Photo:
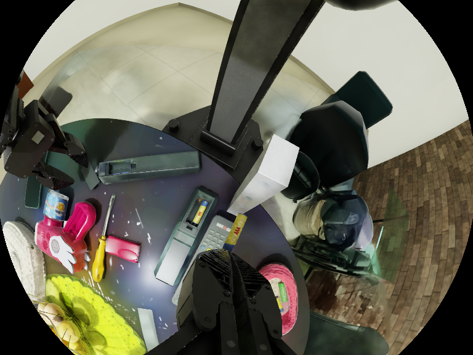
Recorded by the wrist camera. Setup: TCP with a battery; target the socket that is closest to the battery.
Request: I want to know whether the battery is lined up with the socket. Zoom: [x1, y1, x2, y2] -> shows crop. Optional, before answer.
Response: [200, 190, 300, 290]
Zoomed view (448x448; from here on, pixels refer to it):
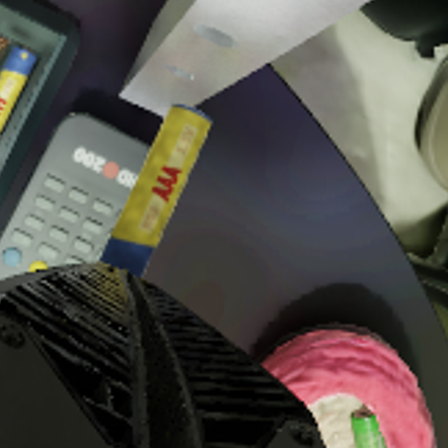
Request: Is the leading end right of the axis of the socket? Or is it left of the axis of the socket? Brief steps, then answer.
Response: Leading end at (192, 111), socket at (215, 36)
Gap along the axis ≈ 19.1 mm
Pushed straight in, it lands at (224, 39)
Its miss has a component of 8.9 px right
Scale that way ≈ 4.17 px/mm
Offset = 8.9 / 4.17 = 2.1 mm
Answer: Right
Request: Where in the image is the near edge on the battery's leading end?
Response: (194, 107)
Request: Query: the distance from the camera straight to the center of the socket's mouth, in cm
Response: 17.8 cm
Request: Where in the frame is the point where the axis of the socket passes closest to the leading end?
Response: (183, 108)
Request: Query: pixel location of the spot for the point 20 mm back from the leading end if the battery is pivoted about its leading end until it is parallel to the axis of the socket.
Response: (157, 189)
